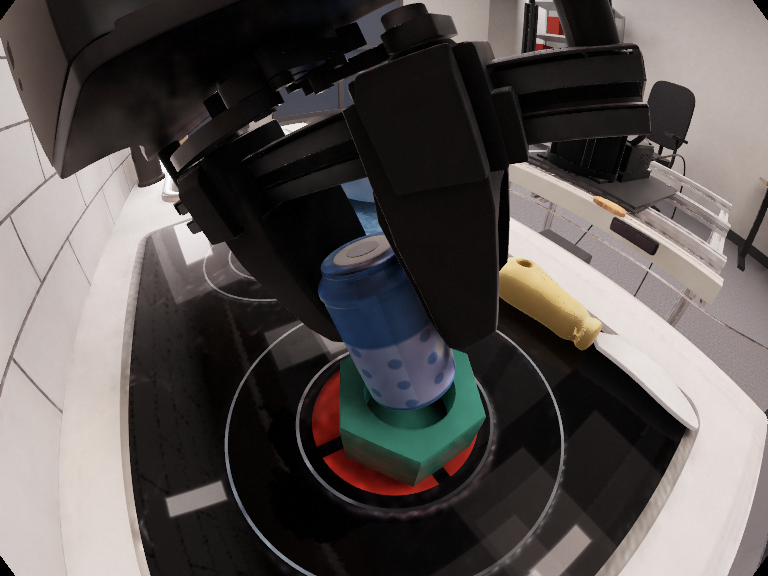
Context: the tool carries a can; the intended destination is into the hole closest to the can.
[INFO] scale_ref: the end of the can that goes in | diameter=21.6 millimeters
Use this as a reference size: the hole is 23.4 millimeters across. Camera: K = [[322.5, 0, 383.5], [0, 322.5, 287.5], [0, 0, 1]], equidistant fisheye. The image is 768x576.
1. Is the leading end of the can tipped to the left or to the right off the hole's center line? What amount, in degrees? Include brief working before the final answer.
Leading end at (412,377)
30 mm back along its center line: (371,270)
If it were straight, that would be at (425,278)
The difference has a component of 56.6 px to the left
At about 5.39 px/mm, that's 56.6 / 5.39 = 10.5 mm
Its back end leans asin(10.5 / 30) = 20° that way, so its leading end points to the right
Answer: 20 degrees right
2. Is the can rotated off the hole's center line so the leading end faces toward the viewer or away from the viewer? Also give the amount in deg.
7 degrees toward
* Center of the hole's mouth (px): (409,388)
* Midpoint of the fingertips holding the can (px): (411,318)
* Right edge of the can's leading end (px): (456,371)
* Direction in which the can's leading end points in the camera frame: [0.32, 0.83, 0.45]
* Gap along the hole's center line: 4.7 mm
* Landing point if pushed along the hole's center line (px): (411,388)
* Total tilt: 22 degrees
